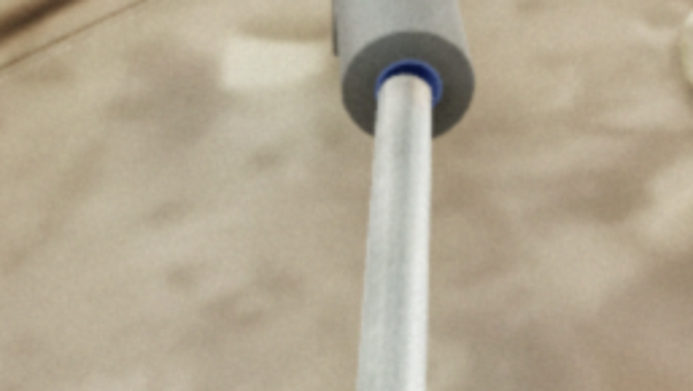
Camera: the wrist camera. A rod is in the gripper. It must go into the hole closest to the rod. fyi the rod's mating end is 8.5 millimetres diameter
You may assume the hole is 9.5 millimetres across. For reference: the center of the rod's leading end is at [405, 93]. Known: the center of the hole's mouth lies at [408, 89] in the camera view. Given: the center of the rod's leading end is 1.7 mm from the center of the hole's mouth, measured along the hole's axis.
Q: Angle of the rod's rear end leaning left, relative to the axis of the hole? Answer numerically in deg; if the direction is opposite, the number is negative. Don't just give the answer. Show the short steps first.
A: Leading end at [405, 93]
50 mm back along its center line: [393, 324]
If it were straight, that would be at [437, 310]
The difference has a component of 46.1 px left
At about 8.01 px/mm, that's 46.1 / 8.01 = 5.8 mm
Its rear end leans asin(5.8 / 50) = 7° that way, so its leading end points right
Answer: 7
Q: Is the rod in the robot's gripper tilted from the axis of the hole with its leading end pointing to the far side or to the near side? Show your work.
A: If it were straight, the rod would be seen about 33° from end-on
It's seen about 35° from end-on
Its rear end leans 35 - 33 = 2° to the far side, so its leading end points to the near side
Answer: near side
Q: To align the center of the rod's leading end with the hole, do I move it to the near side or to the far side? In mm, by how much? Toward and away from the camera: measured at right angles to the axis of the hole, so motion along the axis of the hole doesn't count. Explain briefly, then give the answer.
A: Leading end at [405, 93], hole at [408, 89]
Gap along the axis ≈ 1.7 mm
Pushed straight in, it lands at [404, 88]
Its miss has a component of 2.5 px to the near side
Scale that way ≈ 5.41 px/mm
Offset = 2.5 / 5.41 = 0.5 mm
Answer: far side, 0.5 mm
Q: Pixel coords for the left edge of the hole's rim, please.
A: [378, 94]
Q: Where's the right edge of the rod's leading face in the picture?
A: [432, 91]
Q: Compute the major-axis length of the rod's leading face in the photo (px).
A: 53 px
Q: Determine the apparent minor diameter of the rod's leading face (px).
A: 44 px
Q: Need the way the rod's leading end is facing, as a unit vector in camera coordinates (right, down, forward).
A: [0.04, -0.68, 0.73]
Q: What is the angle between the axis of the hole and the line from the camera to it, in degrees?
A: 32°
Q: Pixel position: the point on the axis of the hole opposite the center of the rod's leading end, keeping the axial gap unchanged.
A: [409, 95]
